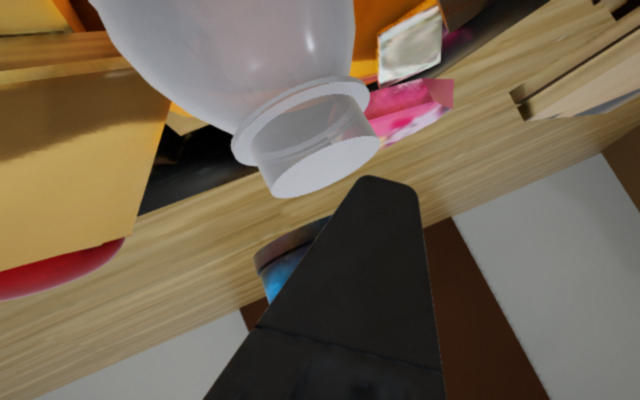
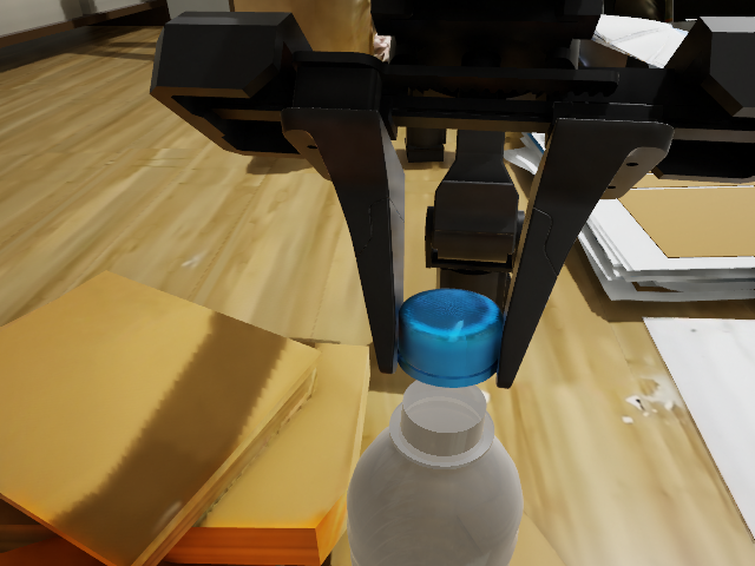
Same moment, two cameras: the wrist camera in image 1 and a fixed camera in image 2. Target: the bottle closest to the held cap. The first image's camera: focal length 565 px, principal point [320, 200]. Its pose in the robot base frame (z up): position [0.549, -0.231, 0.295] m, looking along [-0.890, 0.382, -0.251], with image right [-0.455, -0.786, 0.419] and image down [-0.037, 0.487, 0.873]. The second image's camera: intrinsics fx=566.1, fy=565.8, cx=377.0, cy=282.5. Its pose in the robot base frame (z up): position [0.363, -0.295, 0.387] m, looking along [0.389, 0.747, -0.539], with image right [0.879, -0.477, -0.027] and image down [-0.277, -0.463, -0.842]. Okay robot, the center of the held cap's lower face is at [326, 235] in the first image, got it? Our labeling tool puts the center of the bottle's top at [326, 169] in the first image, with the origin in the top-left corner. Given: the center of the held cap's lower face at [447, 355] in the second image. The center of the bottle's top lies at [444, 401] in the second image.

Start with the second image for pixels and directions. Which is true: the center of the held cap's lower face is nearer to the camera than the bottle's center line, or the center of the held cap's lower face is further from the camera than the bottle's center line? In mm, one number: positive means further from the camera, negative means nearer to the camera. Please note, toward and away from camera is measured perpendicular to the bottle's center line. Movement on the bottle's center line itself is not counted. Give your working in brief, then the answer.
The second image: leading end at [447, 355], bottle at [444, 401]
The first image: leading end at [326, 235], bottle at [326, 169]
Let g be the gap along the axis, d the offset away from the second image's camera, and s the offset to the right in the second image
s ≈ 0.3 mm
In the second image it looks 14.0 mm out along the axis: 0.72 g + 0.7 d = 14.0
In the first image it looks 12.3 mm out along the axis: 0.96 g - 0.08 d - 0.28 s = 12.3
Solving: g = 13.4 mm, d = 6.2 mm
Final answer: 6.2
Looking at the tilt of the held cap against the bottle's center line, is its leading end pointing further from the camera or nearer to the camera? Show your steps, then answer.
If it were straight, the held cap would be seen about 50° from end-on
It's seen about 55° from end-on
Its rear end leans 55 - 50 = 5° further from the camera, so its leading end points nearer to the camera
Final answer: nearer
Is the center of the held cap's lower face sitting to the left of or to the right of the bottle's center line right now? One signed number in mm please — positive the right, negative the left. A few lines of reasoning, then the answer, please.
Leading end at [447, 355], bottle at [444, 401]
Gap along the axis ≈ 13.4 mm
Pushed straight on, it lands at [446, 387]
Its miss has a component of 1.1 px to the right
Scale that way ≈ 3.17 px/mm
Offset = 1.1 / 3.17 = 0.3 mm
Final answer: 0.3
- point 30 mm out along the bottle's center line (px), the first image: [388, 296]
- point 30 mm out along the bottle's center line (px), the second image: [448, 324]
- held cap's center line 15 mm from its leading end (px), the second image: [449, 314]
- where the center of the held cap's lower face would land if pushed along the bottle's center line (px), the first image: [299, 179]
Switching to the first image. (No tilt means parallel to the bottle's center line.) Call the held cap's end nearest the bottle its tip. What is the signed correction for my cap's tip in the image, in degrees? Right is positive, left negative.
-5°
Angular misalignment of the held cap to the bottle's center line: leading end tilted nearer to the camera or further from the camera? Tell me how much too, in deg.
further, 1 degree
